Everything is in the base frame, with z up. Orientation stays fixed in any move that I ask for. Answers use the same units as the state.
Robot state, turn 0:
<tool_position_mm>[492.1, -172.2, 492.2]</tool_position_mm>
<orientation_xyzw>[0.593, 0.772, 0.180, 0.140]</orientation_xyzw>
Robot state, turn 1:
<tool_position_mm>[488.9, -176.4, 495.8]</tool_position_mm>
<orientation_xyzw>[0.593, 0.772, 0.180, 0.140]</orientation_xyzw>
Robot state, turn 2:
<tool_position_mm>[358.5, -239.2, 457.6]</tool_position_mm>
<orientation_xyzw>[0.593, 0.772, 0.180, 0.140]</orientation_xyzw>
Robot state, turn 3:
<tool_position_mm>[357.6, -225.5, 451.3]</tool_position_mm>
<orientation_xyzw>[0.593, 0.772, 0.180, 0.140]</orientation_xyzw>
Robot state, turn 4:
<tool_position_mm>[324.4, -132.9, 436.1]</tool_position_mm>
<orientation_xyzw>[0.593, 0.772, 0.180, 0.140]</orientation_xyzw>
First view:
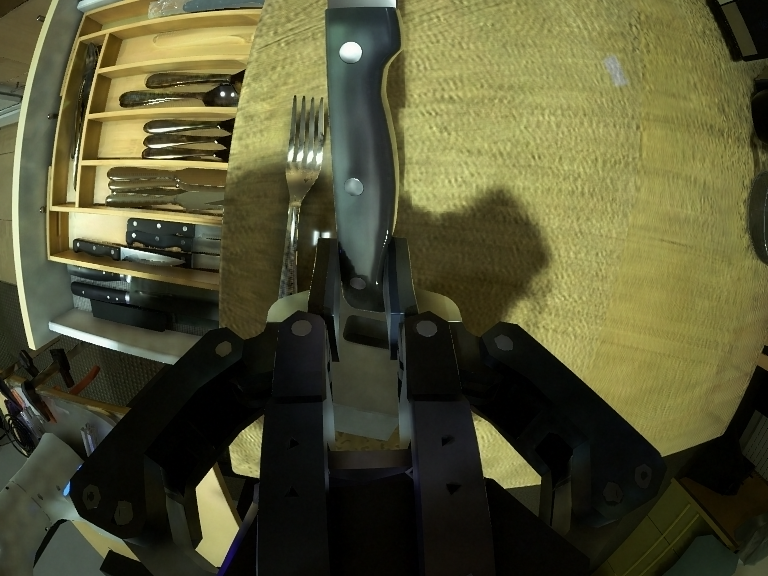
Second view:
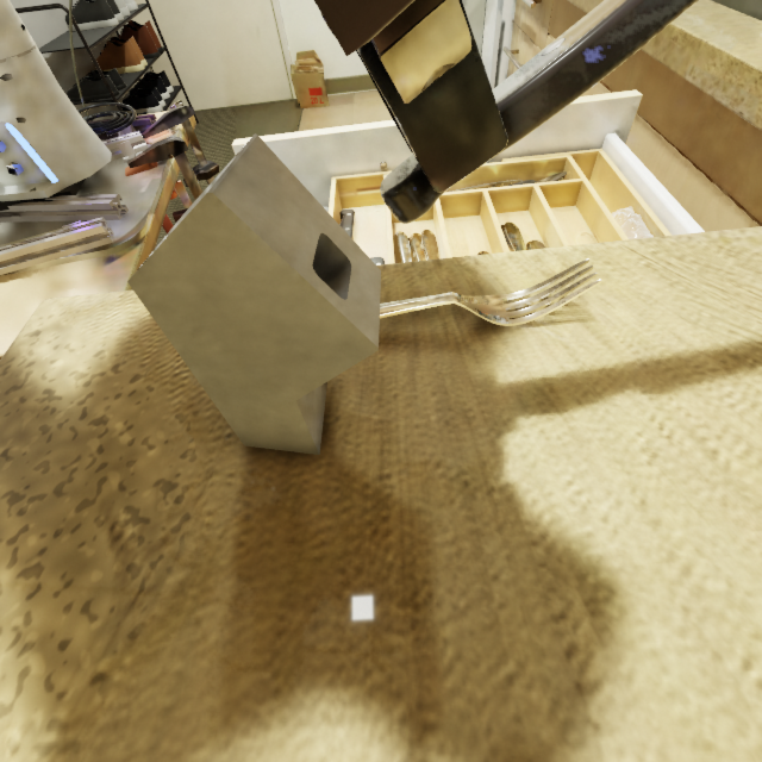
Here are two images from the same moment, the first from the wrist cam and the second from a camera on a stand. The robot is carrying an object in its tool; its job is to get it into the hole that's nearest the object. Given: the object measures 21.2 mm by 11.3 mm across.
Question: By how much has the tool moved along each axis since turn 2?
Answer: [-34.1, 106.3, -21.5]
